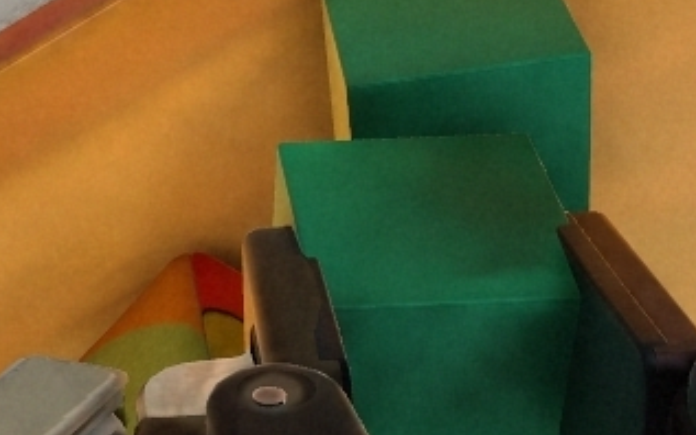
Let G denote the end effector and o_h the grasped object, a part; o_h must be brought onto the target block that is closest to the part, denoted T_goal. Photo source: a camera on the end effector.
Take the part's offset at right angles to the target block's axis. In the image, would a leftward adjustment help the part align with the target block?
No
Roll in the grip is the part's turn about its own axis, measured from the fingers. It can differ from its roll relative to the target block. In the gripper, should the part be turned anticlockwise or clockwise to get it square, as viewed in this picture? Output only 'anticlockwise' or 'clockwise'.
anticlockwise
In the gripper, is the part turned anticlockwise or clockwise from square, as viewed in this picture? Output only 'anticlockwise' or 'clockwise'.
clockwise
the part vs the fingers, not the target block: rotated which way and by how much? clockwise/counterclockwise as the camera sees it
clockwise, 2°
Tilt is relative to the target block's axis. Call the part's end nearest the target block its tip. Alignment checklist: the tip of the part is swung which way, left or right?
left
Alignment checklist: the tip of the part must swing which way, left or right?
right
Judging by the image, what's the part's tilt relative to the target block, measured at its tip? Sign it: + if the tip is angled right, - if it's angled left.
-2°
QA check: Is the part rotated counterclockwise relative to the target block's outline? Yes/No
No
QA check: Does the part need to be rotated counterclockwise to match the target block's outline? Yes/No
Yes
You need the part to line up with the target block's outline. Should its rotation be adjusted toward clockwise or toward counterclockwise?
It should be adjusted toward counterclockwise.
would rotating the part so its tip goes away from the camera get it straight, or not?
yes
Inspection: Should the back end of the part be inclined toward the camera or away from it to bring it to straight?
The back end should be inclined 2° toward the camera.
